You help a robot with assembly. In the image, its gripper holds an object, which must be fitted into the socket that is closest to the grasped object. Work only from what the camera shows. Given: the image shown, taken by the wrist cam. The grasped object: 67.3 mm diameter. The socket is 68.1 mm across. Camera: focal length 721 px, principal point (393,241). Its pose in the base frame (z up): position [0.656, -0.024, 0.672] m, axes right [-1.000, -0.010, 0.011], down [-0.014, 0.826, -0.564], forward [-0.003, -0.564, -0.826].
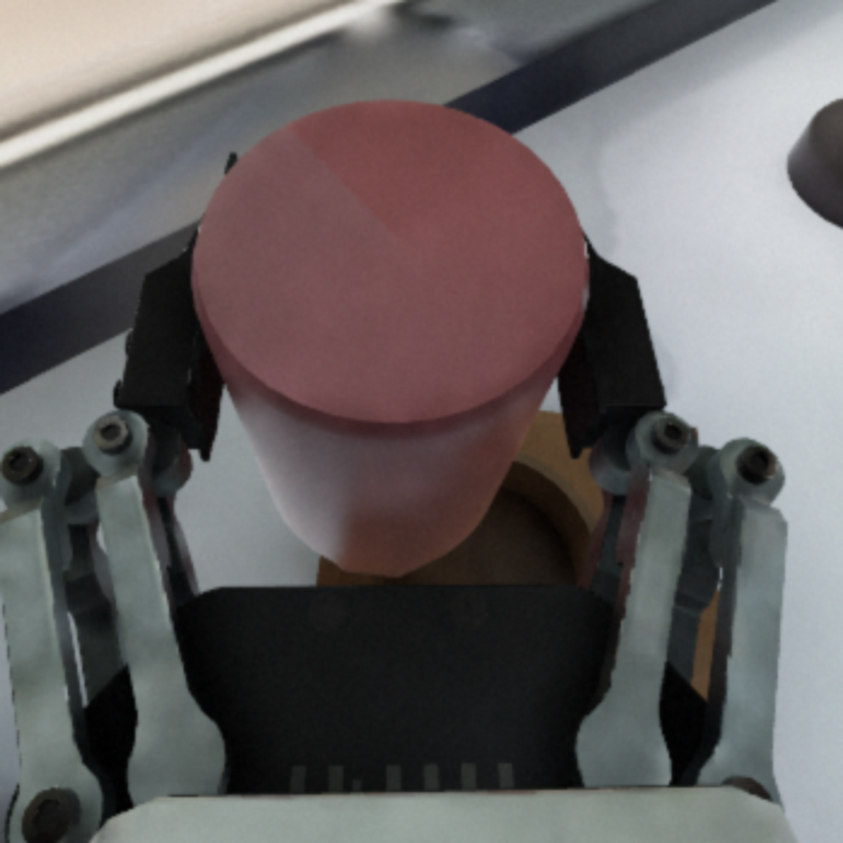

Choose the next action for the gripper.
Shift the object 34.0 mm right and 23.7 mm down in the image. Then guide it straight in.
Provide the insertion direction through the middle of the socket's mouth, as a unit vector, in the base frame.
[0.00, 0.00, -1.00]
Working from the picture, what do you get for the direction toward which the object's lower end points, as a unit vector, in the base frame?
[0.01, 0.00, -1.00]
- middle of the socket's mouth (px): (490,563)
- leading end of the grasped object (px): (382,474)
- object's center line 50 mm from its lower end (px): (384,416)
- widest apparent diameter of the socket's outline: 237 px
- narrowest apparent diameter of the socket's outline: 213 px
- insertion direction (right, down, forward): [-0.01, 0.56, 0.83]
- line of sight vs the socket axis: 13°
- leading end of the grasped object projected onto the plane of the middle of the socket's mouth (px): (382,486)
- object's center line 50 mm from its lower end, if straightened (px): (382,416)
